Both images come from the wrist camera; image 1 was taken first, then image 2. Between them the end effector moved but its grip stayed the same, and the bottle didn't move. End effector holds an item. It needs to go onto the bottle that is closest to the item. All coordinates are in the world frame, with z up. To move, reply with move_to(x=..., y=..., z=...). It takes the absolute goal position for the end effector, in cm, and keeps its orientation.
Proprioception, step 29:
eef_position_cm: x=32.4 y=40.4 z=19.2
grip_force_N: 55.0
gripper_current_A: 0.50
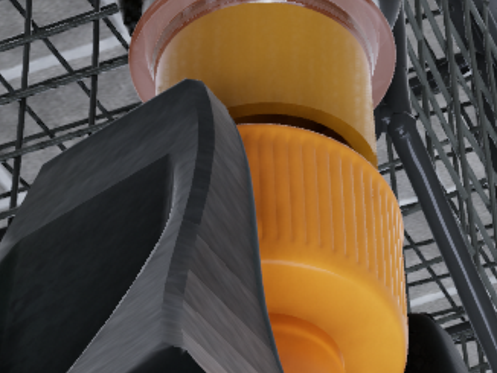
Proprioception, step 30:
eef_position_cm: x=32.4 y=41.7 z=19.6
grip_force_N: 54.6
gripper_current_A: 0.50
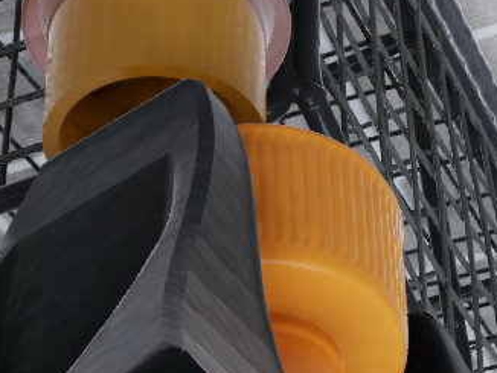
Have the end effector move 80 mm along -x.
move_to(x=24.4, y=41.7, z=19.6)
